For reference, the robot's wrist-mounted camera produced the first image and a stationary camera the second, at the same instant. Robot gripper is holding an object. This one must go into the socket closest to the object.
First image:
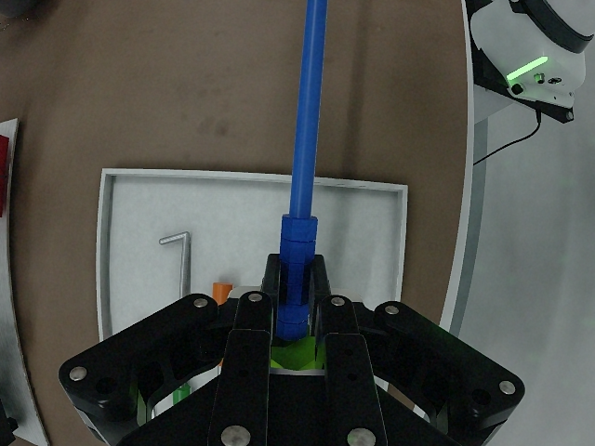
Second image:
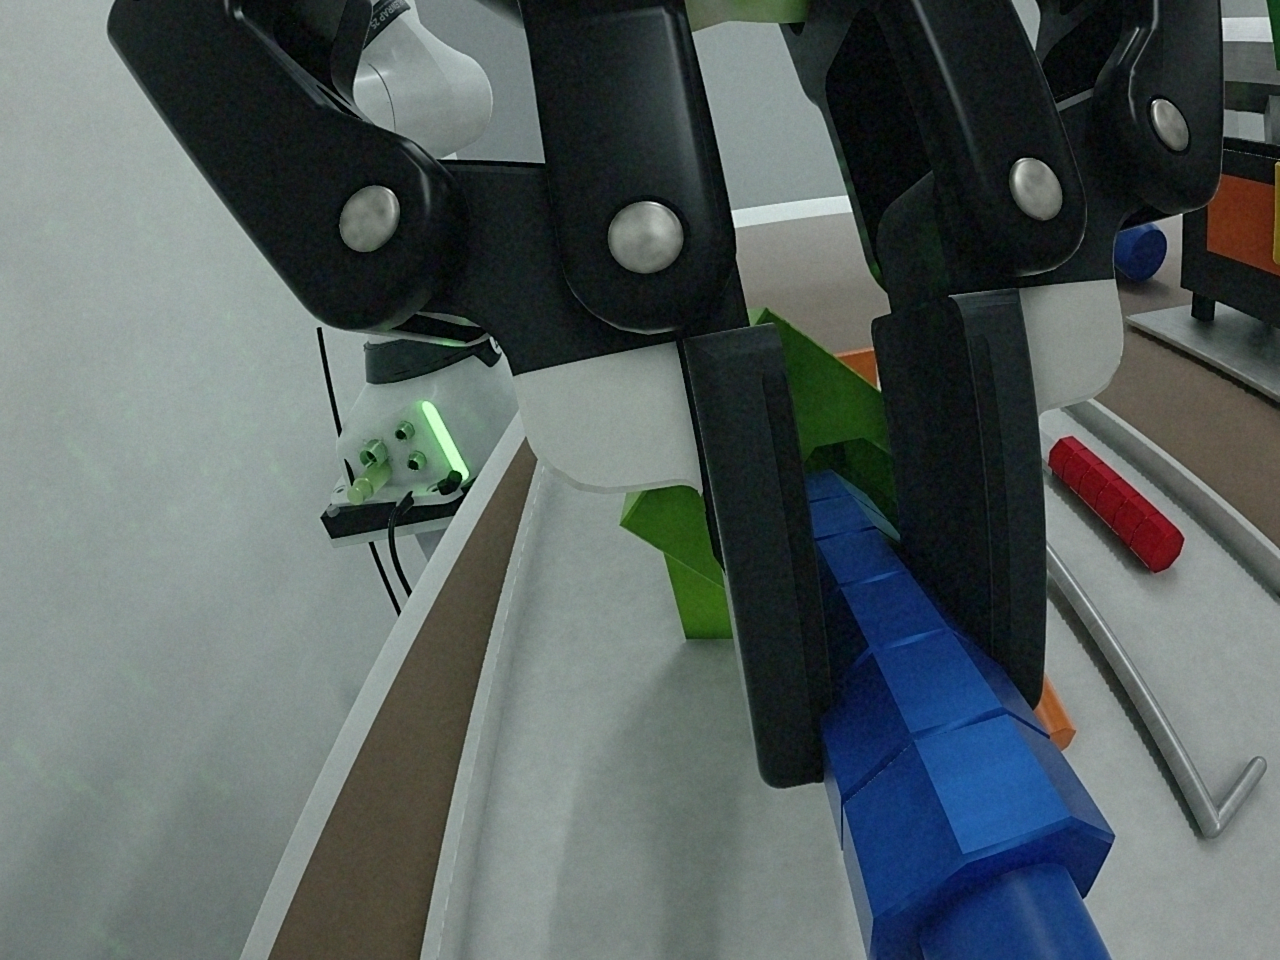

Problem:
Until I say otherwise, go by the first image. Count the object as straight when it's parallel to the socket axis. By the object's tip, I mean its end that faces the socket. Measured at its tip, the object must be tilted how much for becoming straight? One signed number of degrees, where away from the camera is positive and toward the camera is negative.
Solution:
+4°

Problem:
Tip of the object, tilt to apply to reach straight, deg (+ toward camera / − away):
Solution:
-4°

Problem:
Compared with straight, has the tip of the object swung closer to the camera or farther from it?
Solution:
closer

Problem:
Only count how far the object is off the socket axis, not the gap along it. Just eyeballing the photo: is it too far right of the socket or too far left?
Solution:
It's too far right.

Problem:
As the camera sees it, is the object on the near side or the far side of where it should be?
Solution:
the far side
